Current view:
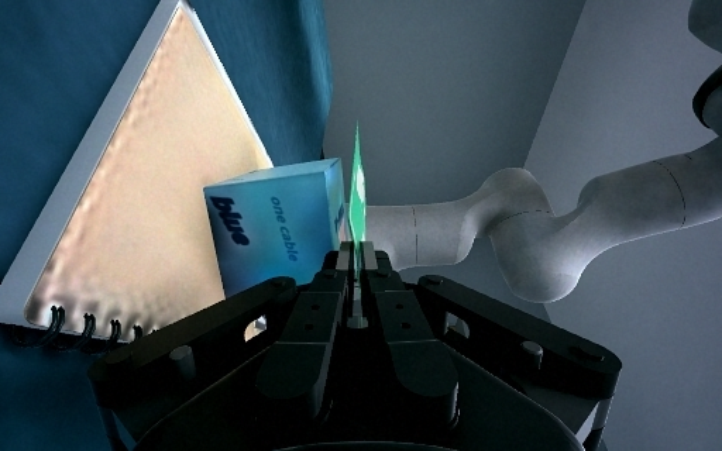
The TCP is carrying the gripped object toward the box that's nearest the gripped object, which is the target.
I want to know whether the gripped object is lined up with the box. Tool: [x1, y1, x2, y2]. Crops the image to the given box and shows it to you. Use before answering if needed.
[200, 120, 480, 400]
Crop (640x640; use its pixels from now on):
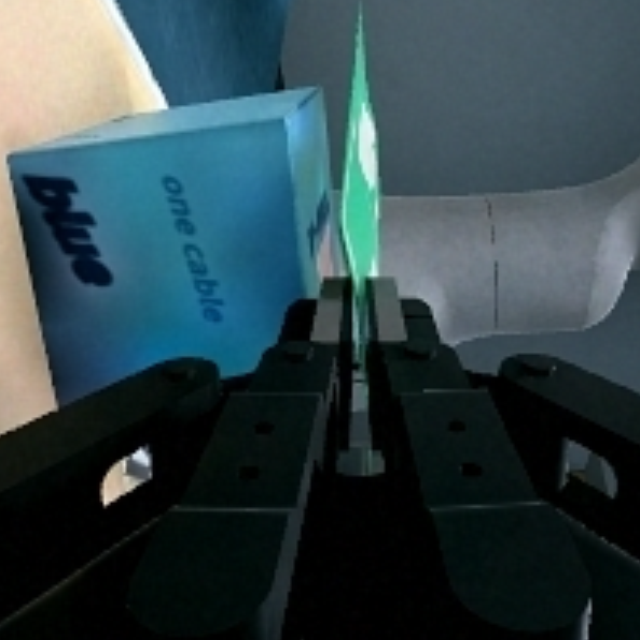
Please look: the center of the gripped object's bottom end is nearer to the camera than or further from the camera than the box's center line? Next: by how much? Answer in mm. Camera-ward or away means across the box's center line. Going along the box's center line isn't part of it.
Unclear from this view: probably between 25 mm nearer and 4 mm further. I'd look again from closer, or from another side.
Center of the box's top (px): x=321, y=229
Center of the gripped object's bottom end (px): x=345, y=229
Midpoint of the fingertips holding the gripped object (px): x=359, y=329
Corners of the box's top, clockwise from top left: x=287, y=110, x=324, y=85, x=342, y=302, x=318, y=415
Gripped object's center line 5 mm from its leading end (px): x=363, y=229
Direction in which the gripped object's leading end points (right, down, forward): [-1.00, 0.03, 0.06]
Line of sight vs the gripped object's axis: 85 degrees
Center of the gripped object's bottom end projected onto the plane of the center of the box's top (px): x=321, y=230
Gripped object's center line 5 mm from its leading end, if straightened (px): x=363, y=228
